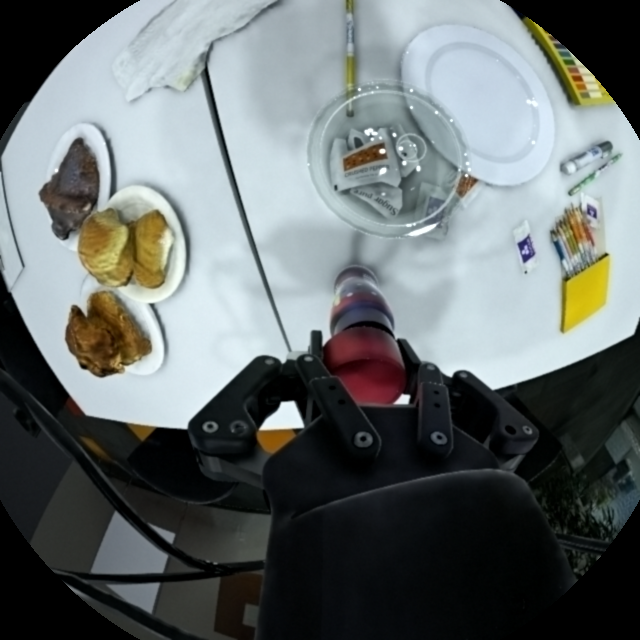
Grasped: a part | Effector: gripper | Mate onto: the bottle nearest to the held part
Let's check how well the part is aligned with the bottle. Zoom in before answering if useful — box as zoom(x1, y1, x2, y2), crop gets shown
zoom(310, 300, 430, 420)
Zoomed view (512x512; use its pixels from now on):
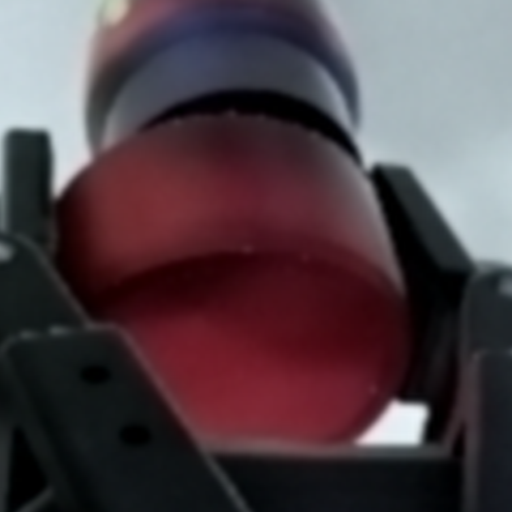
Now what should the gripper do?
Swing the part's back end 3.7° to the near side, pivoting on its leading end. Move the part 5 mm right and 2 mm to the near side. Then push it straight on.
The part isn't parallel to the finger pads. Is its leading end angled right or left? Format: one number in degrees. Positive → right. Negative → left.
0.7
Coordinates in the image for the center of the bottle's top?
(236, 203)
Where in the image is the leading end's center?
(210, 251)
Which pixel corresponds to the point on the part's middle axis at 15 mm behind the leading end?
(217, 322)
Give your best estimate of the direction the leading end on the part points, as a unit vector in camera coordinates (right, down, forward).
[0.05, -0.55, 0.84]
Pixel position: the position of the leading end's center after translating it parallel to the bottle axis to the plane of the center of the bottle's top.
(207, 218)
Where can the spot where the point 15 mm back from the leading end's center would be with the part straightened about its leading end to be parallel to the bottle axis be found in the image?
(217, 317)
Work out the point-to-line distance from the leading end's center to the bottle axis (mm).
5
